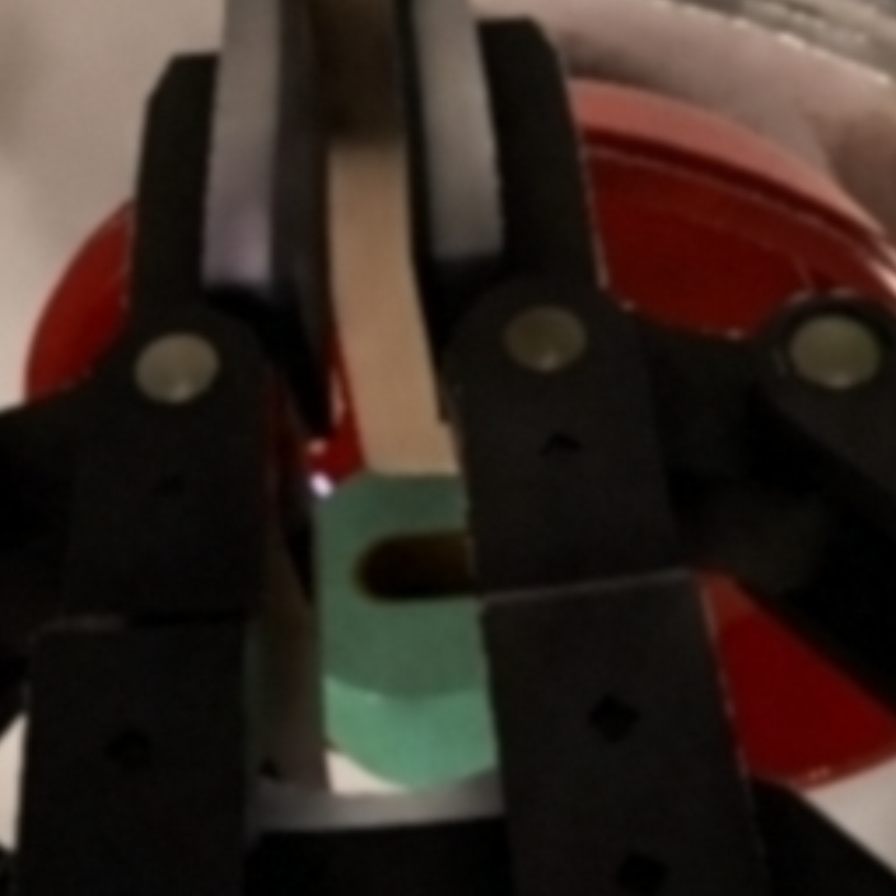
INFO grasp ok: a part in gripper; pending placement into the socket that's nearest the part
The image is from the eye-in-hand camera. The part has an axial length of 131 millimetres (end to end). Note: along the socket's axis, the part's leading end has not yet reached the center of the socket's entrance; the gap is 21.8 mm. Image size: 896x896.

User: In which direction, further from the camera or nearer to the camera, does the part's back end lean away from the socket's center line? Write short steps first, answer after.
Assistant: If it were straight, the part would be seen about 44° from end-on
It's seen about 35° from end-on
Its back end leans 44 - 35 = 9° nearer to the camera, so its leading end points further from the camera
Answer: Nearer
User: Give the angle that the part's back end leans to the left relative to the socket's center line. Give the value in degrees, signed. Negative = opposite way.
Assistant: -4
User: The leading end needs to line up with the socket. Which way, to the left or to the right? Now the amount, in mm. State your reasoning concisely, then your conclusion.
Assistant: Leading end at [420, 462], socket at [431, 565]
Gap along the axis ≈ 21.8 mm
Pushed straight in, it lands at [452, 571]
Its miss has a component of 18.5 px to the right
Scale that way ≈ 7.71 px/mm
Offset = 18.5 / 7.71 = 2.4 mm
Answer: 2.4 mm left
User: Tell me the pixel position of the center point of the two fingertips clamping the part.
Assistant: [354, 34]
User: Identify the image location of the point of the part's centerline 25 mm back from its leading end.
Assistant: [399, 332]
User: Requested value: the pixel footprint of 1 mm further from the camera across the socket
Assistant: 5.7
